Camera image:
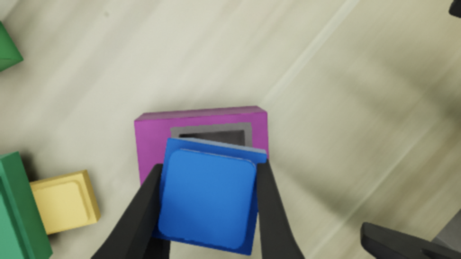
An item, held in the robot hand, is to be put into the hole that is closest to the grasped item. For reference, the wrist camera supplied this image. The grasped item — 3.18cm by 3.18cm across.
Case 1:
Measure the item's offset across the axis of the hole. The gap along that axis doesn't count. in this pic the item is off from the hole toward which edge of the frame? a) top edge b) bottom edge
a
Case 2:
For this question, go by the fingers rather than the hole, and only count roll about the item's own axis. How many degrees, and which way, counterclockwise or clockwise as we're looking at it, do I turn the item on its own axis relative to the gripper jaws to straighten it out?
11 degrees counterclockwise
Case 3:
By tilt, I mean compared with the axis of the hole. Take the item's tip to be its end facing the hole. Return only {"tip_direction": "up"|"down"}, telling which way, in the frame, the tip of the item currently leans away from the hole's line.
{"tip_direction": "down"}
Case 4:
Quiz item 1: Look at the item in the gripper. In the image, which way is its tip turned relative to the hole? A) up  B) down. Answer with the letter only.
B
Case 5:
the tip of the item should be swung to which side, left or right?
left
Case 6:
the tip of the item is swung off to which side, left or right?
right
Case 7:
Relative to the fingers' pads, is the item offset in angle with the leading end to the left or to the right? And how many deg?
0°
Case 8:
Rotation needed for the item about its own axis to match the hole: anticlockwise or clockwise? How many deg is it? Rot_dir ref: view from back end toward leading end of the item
Anticlockwise, 12°
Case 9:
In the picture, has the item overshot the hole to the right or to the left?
It has overshot to the right.
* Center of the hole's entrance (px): (213, 163)
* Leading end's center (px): (222, 181)
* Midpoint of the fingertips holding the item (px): (212, 168)
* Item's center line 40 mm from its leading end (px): (207, 197)
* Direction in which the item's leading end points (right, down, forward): [0.09, 0.02, 1.00]
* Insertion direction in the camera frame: [-0.09, -0.16, 0.98]
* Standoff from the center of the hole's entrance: 40 mm
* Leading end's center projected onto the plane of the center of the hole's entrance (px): (217, 157)
